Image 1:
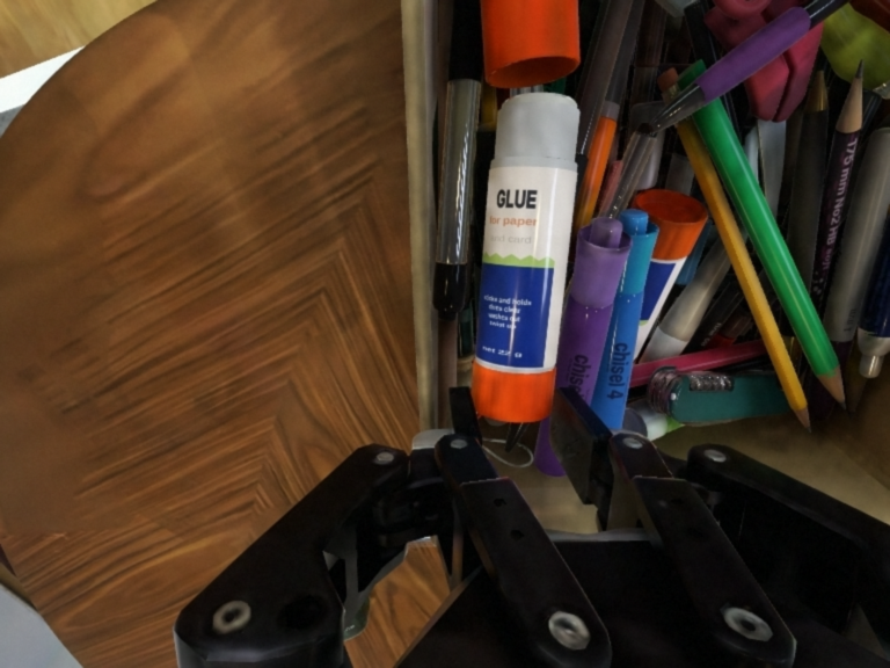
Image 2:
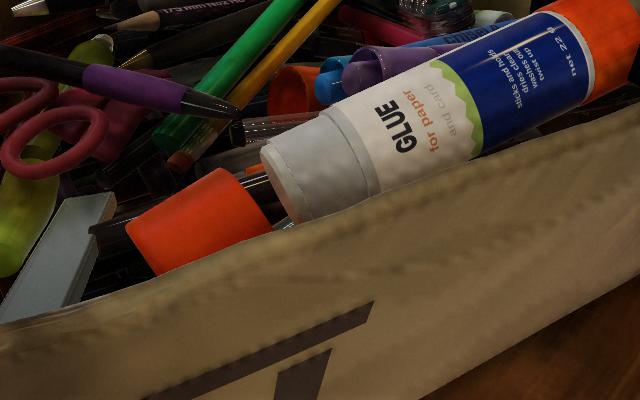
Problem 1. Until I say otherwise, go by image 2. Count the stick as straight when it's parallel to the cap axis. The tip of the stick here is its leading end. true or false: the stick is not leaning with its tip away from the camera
false

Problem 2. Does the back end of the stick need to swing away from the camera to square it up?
Yes

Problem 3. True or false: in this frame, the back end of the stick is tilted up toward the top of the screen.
False

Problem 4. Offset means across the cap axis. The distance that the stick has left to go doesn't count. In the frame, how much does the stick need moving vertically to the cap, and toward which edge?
1.5 mm, toward the bottom edge

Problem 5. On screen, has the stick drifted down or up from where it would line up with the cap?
Up
